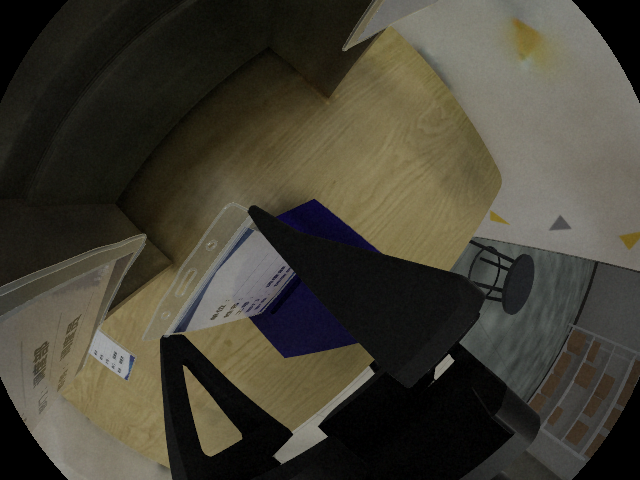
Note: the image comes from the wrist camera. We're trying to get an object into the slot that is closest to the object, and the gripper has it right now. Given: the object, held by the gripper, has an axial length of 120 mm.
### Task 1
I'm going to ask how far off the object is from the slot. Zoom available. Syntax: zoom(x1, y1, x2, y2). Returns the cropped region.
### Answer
zoom(50, 150, 380, 480)
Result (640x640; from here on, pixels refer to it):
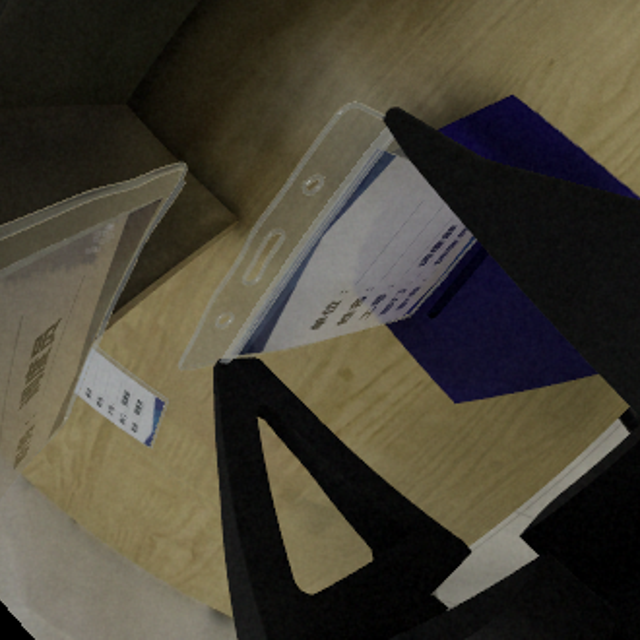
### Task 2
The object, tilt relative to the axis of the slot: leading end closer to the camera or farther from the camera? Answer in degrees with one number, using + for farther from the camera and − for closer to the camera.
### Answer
7.0
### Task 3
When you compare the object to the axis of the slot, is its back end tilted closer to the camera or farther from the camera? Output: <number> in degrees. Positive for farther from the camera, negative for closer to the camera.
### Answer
-7.0
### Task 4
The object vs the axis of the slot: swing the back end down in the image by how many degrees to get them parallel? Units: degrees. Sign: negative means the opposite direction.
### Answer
0.9
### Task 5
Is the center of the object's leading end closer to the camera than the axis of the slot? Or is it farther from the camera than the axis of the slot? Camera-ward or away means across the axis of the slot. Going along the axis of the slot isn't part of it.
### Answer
farther
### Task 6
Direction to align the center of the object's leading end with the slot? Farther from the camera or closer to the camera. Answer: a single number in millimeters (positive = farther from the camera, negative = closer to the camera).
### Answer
-4.3
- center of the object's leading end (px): x=464, y=254
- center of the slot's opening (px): x=481, y=255
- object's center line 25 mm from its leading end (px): x=439, y=255
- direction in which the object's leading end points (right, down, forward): [0.24, 0.15, 0.96]
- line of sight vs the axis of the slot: 25.9°
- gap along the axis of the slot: 7.1 mm
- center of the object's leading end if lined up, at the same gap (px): x=473, y=256
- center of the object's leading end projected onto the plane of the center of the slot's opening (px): x=471, y=254
